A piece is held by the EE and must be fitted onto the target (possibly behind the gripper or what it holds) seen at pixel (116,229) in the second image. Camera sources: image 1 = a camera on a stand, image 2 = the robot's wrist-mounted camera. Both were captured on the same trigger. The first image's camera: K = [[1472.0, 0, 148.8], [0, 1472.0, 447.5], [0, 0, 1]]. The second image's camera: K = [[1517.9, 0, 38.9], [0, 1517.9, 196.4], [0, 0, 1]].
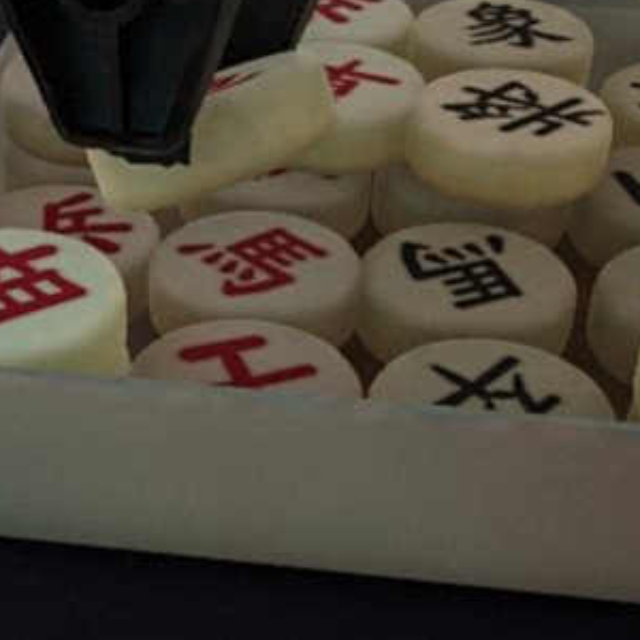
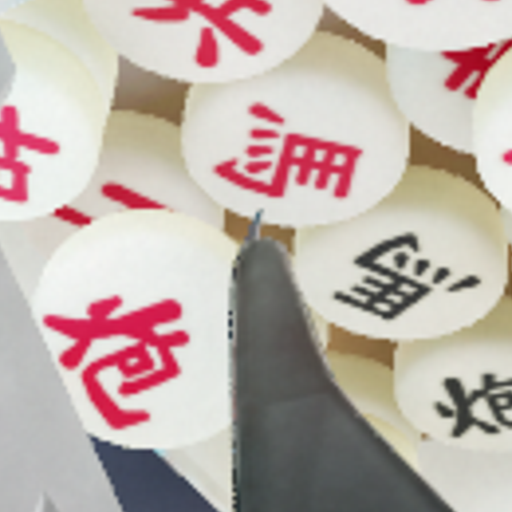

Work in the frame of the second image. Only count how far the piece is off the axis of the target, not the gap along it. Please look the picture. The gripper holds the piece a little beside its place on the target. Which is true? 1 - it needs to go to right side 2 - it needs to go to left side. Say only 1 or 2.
2
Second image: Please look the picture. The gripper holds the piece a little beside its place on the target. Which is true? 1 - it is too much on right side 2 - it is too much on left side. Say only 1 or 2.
1
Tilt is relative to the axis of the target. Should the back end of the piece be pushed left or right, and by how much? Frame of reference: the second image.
Right, 2.8°
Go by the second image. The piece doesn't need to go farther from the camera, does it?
Yes, it does.
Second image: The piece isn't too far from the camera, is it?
No, it isn't.
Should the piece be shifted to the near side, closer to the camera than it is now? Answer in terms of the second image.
No
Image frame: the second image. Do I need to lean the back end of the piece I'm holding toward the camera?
No.
